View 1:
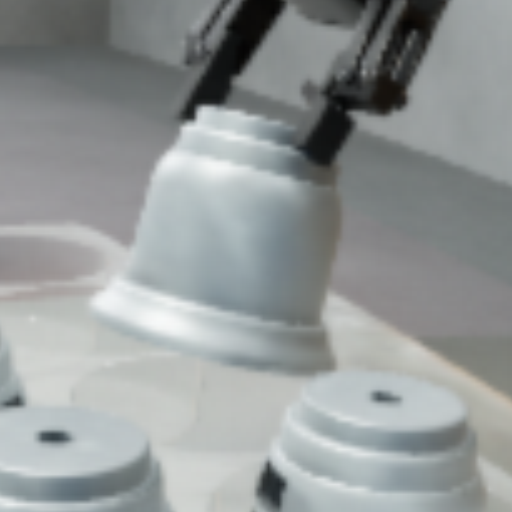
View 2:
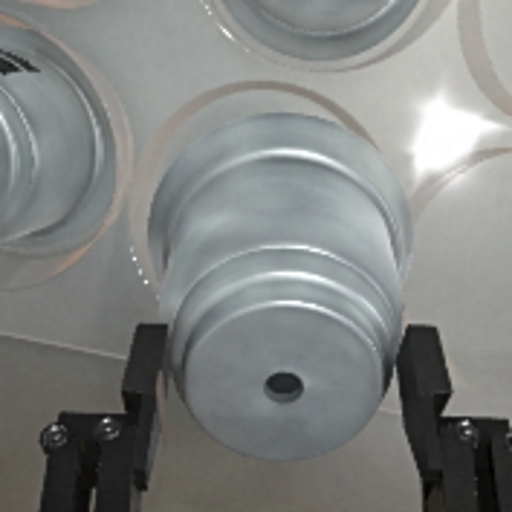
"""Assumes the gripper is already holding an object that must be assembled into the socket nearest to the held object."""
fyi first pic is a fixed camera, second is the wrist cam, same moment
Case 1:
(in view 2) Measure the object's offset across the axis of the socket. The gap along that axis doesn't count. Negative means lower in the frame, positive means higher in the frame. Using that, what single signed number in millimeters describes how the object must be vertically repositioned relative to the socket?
+4.7 mm
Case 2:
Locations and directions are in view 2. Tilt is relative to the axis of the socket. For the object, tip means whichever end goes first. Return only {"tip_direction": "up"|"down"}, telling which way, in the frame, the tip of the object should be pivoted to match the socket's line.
{"tip_direction": "down"}
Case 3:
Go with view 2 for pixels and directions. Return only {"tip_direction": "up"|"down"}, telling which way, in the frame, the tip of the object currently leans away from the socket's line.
{"tip_direction": "up"}
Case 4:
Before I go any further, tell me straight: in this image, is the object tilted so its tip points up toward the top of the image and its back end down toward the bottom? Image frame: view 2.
Yes
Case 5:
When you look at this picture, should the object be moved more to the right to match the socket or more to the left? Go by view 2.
left
